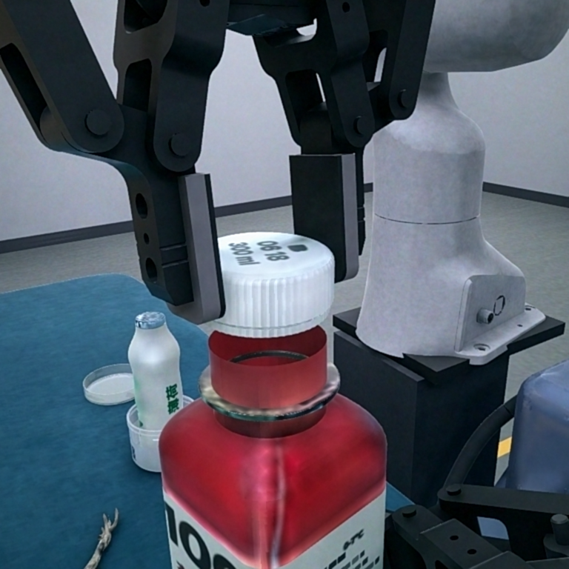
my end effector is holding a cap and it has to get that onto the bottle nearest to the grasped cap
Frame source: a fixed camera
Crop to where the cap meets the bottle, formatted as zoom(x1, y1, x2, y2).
zoom(130, 210, 370, 450)
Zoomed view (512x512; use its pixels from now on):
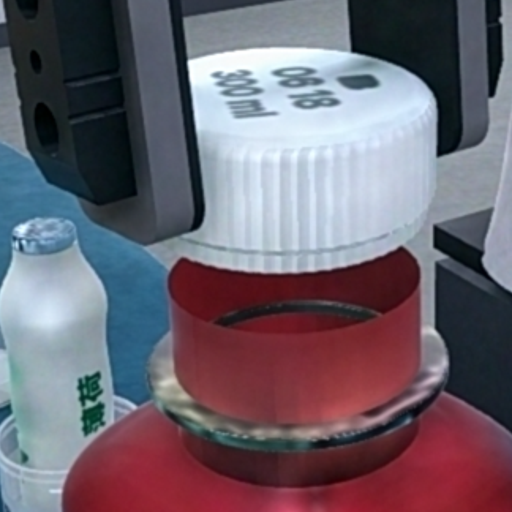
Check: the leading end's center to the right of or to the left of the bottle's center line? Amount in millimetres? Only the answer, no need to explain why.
1.0 mm left
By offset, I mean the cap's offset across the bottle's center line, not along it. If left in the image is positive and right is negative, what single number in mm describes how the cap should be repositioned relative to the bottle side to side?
-1.0 mm
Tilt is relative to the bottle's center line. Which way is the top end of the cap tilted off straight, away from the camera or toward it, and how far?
Toward the camera, 2 degrees
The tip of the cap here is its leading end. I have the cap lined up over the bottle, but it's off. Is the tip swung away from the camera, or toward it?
Away from the camera.
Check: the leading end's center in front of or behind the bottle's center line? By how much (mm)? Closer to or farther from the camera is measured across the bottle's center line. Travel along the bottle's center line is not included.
1.9 mm behind
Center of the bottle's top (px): [297, 356]
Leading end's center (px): [284, 209]
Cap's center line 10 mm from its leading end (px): [284, 141]
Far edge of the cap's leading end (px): [283, 156]
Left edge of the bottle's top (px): [145, 363]
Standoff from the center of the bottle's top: 21.8 mm
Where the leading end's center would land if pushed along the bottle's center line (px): [290, 350]
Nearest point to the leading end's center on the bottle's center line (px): [292, 214]
